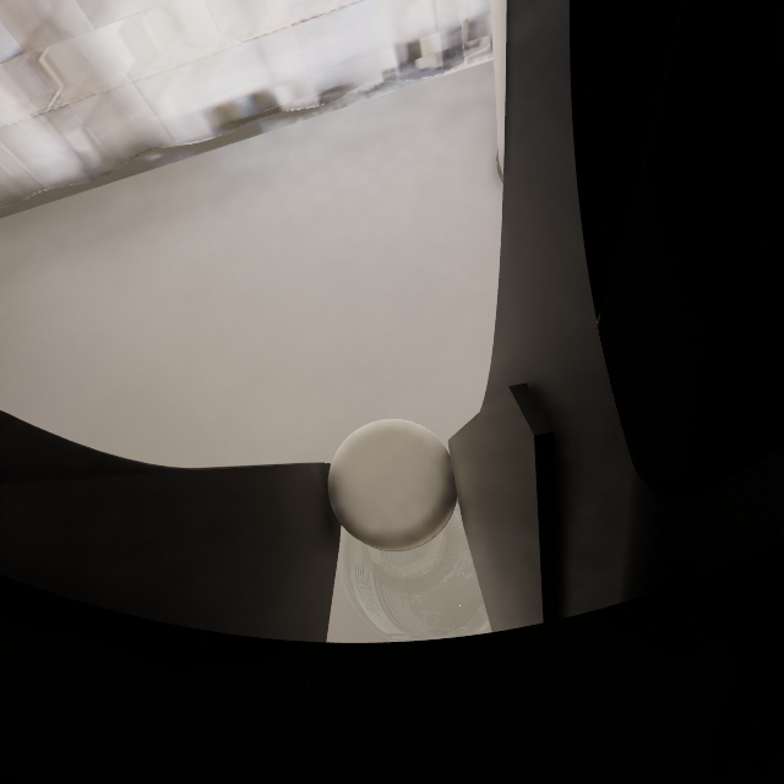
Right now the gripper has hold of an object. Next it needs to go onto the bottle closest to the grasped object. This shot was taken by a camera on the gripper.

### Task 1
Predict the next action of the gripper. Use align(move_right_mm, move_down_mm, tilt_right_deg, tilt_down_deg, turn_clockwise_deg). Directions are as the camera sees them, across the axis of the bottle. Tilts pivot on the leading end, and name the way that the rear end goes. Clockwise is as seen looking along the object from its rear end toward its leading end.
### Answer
align(-5.4, 4.1, -4, -6, 0)
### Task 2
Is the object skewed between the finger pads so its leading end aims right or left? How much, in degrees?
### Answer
0 deg
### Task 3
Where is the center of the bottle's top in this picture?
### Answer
(401, 531)
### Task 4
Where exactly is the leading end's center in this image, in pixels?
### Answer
(396, 487)
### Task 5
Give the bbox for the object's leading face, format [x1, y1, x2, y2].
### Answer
[336, 428, 457, 551]
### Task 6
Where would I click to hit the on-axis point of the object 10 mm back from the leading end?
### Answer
(390, 480)
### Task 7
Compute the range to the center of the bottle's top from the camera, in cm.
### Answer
15.5 cm
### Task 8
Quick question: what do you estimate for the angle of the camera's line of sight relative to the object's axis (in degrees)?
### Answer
11 deg
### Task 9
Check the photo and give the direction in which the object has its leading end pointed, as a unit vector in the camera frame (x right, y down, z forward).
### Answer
[0.13, 0.32, 0.94]
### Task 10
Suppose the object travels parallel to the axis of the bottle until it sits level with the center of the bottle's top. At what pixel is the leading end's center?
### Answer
(419, 516)
